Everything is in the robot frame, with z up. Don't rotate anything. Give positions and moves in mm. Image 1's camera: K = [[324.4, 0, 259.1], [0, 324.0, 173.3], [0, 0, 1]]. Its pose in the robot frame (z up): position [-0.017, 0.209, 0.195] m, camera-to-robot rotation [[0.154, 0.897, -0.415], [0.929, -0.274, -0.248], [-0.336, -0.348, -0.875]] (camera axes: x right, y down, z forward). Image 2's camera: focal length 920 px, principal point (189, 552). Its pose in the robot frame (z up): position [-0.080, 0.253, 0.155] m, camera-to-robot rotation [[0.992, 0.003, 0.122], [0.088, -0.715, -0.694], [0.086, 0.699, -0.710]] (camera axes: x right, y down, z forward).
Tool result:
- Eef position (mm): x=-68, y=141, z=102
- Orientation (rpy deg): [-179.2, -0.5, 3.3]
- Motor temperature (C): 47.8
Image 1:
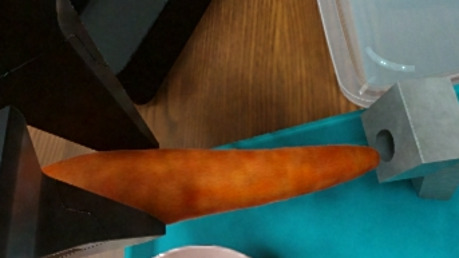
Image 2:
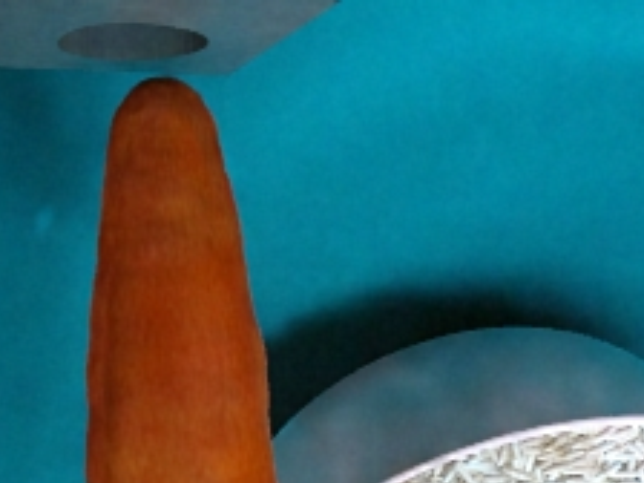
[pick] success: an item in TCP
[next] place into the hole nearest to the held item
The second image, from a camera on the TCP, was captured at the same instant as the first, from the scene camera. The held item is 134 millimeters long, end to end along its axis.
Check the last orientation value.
[-179.2, -0.5, 3.3]
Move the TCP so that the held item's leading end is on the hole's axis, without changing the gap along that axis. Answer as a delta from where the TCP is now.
x=-3, y=2, z=4
